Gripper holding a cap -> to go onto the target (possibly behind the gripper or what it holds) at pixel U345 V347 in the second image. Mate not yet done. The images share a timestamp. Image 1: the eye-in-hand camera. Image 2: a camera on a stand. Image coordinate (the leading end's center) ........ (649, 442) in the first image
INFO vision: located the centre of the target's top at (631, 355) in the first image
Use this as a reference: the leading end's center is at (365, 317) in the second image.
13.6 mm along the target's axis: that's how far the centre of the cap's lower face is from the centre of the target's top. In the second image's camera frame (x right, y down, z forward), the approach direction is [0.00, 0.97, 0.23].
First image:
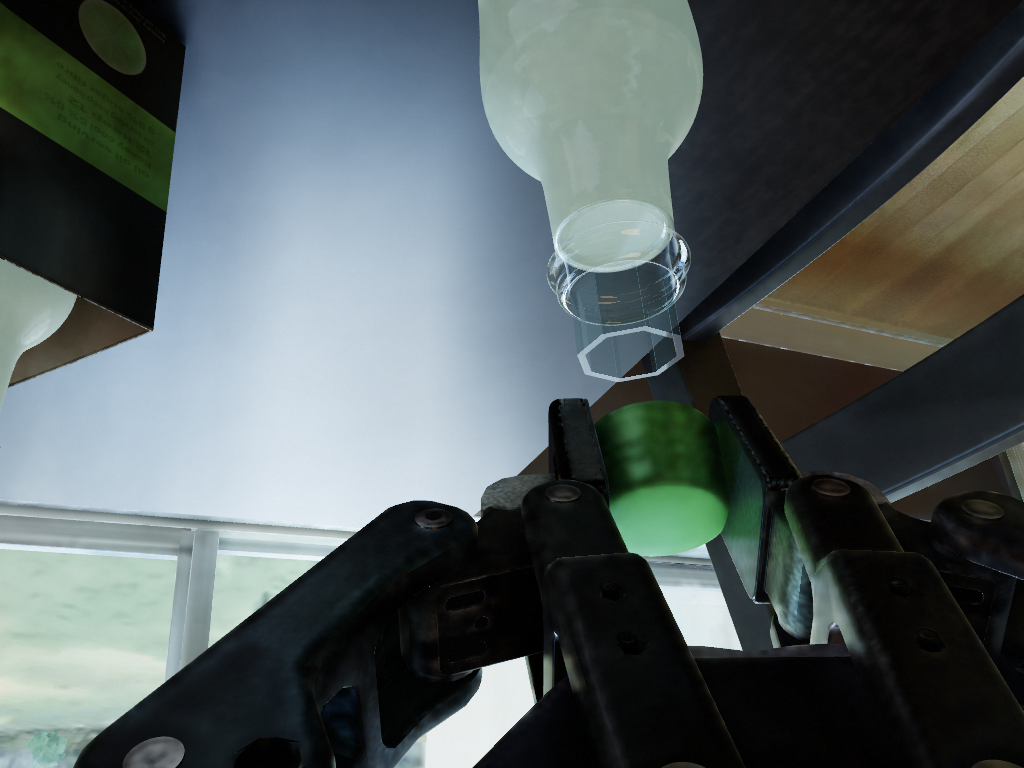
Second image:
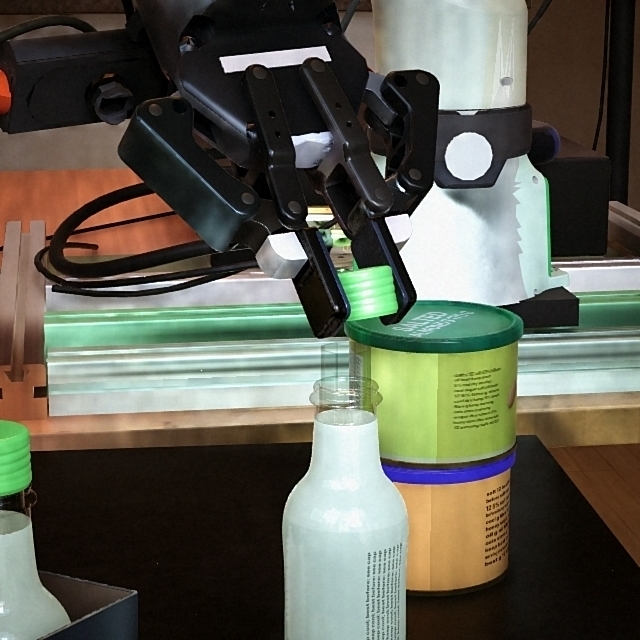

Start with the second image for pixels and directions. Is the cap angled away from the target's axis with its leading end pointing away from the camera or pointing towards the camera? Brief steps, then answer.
Leading end at (365, 317)
10 mm back along its center line: (360, 290)
If it were straight, that would be at (365, 290)
The difference has a component of 1.0 px away from the camera
At about 0.58 px/mm, that's 1.0 / 0.58 = 1.7 mm
Its rear end leans asin(1.7 / 10) = 10° that way, so its leading end points towards the camera
Answer: towards

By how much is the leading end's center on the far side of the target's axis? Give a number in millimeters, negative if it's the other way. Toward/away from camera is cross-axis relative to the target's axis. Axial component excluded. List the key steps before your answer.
The second image: leading end at (365, 317), target at (345, 347)
The first image: leading end at (649, 442), target at (631, 355)
Let g be the gap along the axis, d the offset away from the second image's camera, and s the offset to the right in the second image
s ≈ 7.2 mm
In the second image it looks 11.6 mm out along the axis: 0.97 g + 0.25 d = 11.6
In the first image it looks 0.9 mm across the axis (right is positive): 0.67 d + 0.75 s = 0.9
Solving: g = 13.7 mm, d = -6.7 mm
Answer: -6.7

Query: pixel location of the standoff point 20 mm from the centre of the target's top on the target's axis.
(346, 296)

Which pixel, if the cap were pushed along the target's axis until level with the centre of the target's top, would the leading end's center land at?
(364, 352)

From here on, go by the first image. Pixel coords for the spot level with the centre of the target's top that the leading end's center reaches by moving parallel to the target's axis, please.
(639, 379)
